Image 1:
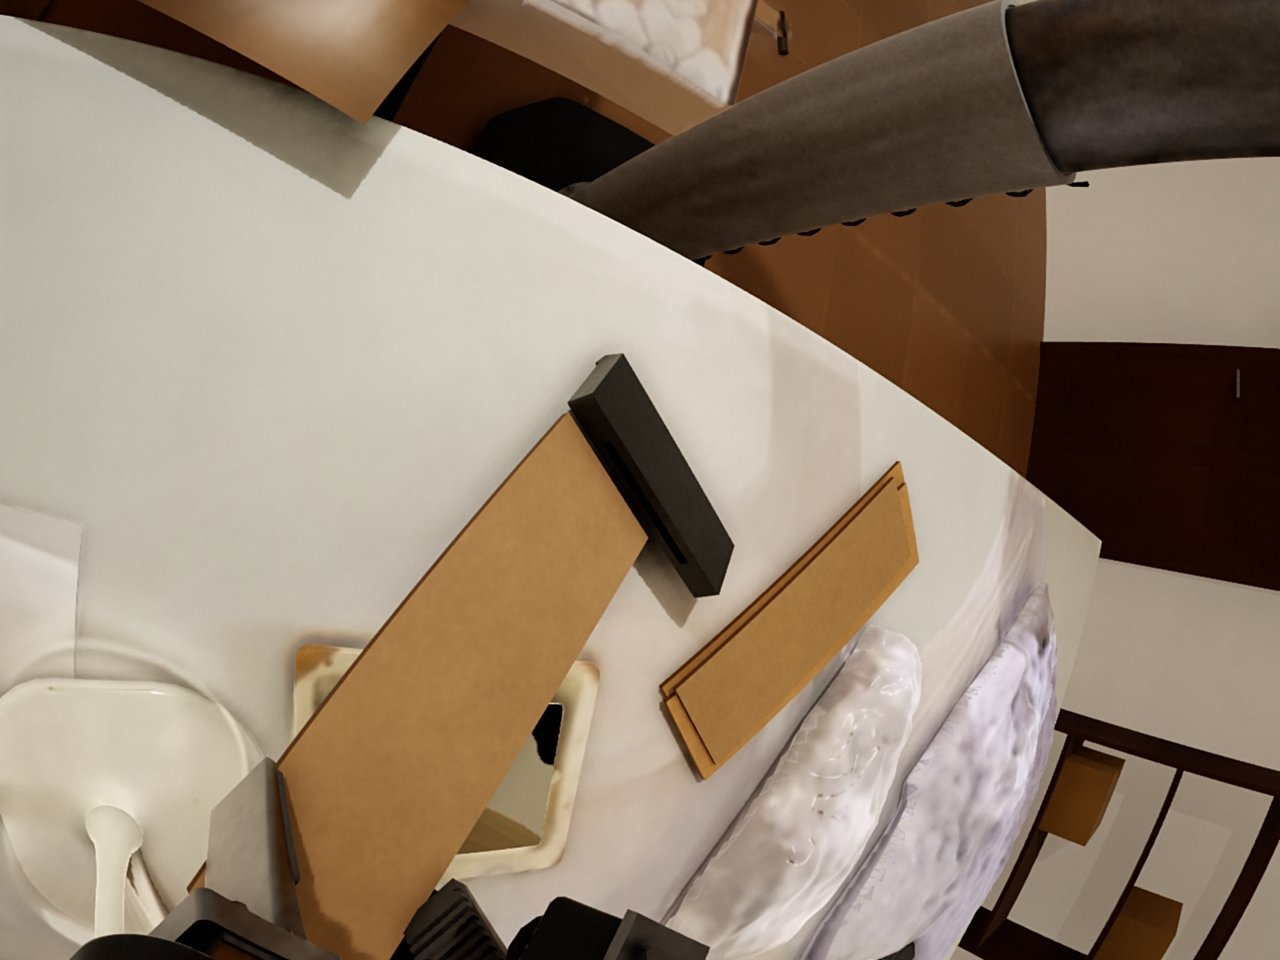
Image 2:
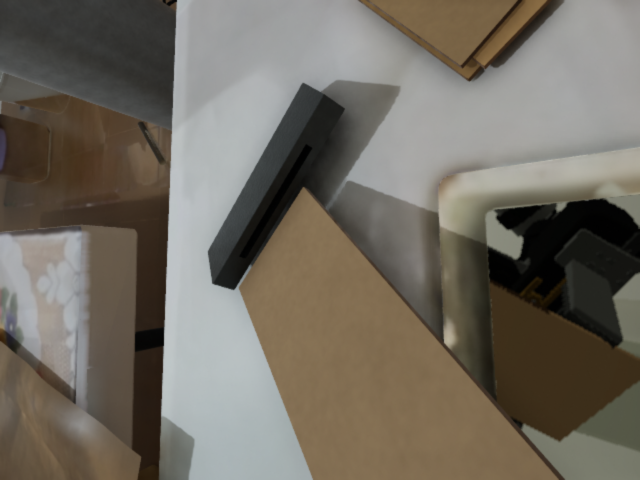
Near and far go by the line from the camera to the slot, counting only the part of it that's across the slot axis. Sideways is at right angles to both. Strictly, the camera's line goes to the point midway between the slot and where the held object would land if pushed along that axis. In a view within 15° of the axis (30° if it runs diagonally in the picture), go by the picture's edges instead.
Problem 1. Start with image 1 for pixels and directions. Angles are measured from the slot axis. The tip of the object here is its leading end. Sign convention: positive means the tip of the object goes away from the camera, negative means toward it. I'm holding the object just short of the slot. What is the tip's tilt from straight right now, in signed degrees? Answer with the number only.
-5

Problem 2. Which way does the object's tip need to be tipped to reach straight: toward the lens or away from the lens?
Away from the lens, by 5°.

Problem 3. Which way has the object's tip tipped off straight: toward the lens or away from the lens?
Toward the lens, by 5°.

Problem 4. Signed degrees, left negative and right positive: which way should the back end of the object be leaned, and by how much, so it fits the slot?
+4°

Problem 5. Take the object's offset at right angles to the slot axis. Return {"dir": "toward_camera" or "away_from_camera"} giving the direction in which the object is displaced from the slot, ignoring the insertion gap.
{"dir": "toward_camera"}

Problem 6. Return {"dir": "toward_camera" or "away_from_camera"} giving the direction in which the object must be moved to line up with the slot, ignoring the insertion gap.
{"dir": "away_from_camera"}

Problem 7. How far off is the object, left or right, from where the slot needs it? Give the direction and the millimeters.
18.4 mm left

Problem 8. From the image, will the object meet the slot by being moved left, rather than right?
No
